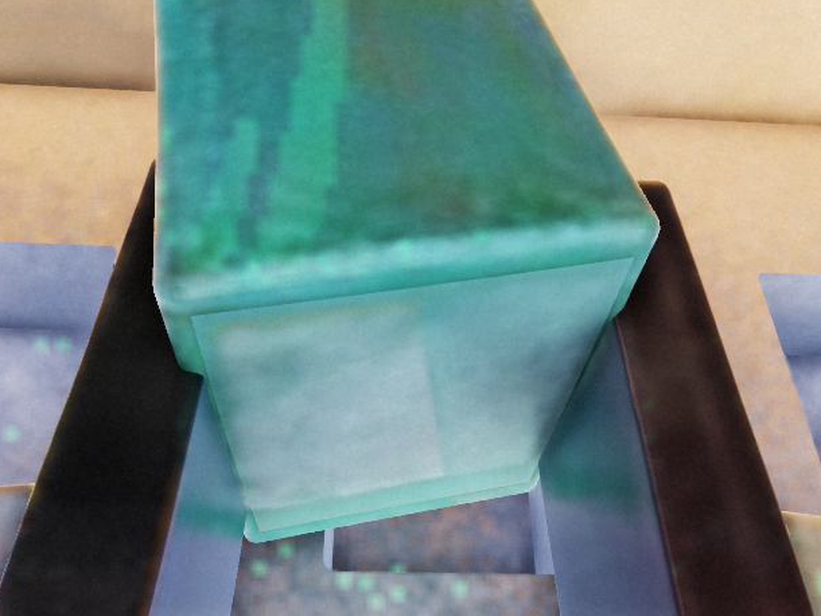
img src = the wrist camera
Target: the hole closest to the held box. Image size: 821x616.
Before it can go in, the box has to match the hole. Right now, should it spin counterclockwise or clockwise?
clockwise
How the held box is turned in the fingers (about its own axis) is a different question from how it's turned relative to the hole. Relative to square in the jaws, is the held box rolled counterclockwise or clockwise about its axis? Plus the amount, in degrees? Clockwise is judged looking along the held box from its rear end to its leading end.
counterclockwise, 12°
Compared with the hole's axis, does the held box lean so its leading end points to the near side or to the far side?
near side
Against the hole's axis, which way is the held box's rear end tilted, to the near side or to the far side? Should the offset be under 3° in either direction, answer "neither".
far side
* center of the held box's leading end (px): (358, 342)
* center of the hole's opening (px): (449, 395)
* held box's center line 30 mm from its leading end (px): (357, 123)
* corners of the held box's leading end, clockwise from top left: (221, 223), (437, 199), (536, 495), (245, 551)
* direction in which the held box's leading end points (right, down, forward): [-0.06, 0.62, 0.79]
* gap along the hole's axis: 11.8 mm
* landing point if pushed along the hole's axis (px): (358, 390)
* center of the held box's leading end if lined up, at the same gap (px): (460, 348)
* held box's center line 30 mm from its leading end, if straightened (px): (359, 142)
